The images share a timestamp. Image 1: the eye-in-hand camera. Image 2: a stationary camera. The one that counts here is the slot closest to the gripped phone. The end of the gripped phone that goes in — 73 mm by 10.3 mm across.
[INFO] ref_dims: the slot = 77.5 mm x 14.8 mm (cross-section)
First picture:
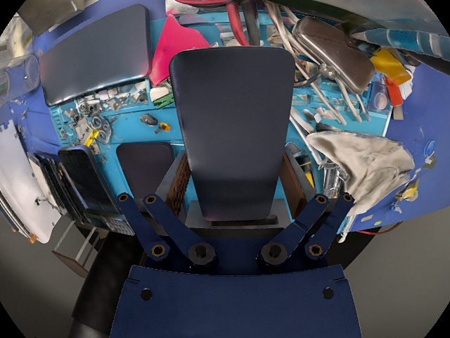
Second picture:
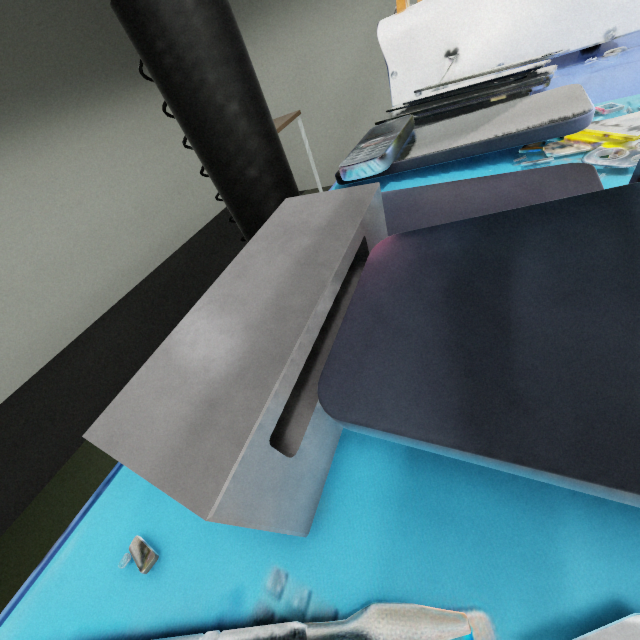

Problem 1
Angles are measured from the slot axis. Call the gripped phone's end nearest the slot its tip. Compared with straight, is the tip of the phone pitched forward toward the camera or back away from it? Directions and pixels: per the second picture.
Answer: The tip is pitched back away from the camera.
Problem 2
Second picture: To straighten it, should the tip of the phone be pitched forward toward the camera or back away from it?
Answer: The tip should be pitched forward toward the camera.
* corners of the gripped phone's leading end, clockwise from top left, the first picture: x=208, y=214, x=263, y=212, x=264, y=219, x=208, y=221
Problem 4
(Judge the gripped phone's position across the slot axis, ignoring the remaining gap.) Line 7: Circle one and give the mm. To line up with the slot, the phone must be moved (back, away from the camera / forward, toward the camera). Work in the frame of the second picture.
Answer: Forward, toward the camera, 8.5 mm
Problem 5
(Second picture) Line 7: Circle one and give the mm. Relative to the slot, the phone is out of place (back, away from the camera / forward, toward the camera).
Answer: Back, away from the camera, 8.5 mm
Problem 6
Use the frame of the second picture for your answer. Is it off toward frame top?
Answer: Yes
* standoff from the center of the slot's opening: 1.8 mm
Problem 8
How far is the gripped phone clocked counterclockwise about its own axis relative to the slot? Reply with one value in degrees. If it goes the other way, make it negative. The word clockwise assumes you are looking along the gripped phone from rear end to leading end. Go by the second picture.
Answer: 1
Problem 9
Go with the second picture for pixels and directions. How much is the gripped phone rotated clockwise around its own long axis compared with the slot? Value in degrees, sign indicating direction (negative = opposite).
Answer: -1
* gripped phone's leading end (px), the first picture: x=236, y=217
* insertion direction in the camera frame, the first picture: [0.05, 0.83, 0.56]
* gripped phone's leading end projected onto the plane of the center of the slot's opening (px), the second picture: x=347, y=313
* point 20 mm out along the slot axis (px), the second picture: x=401, y=332
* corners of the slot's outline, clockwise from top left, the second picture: x=365, y=234, x=372, y=265, x=293, y=461, x=267, y=443
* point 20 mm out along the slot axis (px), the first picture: x=244, y=208
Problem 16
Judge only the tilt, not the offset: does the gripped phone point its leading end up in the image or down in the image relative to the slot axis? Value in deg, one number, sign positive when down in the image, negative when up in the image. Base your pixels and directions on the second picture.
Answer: 5
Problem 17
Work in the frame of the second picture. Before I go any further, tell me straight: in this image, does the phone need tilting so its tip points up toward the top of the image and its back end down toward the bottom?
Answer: Yes
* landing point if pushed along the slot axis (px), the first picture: x=236, y=218
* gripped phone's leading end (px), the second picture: x=352, y=314
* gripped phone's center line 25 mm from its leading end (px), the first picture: x=236, y=204
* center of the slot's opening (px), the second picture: x=336, y=326
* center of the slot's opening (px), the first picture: x=244, y=220
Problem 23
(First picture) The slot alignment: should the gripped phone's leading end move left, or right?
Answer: right
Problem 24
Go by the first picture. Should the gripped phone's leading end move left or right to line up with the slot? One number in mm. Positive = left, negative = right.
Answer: -8.8
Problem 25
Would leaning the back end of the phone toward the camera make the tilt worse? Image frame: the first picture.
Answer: Yes
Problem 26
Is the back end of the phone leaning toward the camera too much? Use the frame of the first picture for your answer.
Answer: Yes
